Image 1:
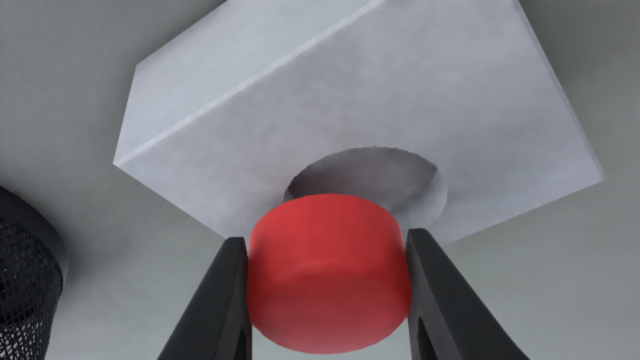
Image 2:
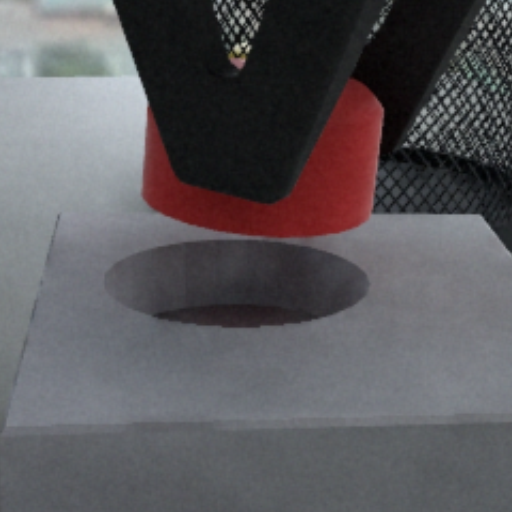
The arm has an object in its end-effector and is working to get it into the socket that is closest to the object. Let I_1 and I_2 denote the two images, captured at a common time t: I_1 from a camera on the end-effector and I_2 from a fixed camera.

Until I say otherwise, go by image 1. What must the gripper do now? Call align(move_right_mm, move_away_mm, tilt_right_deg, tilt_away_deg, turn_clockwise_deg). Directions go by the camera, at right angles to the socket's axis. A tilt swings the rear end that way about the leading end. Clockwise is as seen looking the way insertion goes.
align(8.7, -1.7, 0, 4, 0)
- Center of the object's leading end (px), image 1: (325, 246)
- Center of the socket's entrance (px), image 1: (364, 204)
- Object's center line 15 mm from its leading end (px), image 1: (330, 312)
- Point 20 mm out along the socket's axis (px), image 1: (376, 290)
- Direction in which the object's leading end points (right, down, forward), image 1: [-0.04, -0.71, 0.71]
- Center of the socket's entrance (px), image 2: (238, 279)
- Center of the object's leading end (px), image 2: (257, 199)
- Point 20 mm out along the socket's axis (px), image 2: (241, 125)
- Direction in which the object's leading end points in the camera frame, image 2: [-0.13, 0.95, 0.28]
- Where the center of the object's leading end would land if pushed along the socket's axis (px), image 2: (256, 258)
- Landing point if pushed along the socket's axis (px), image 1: (323, 214)
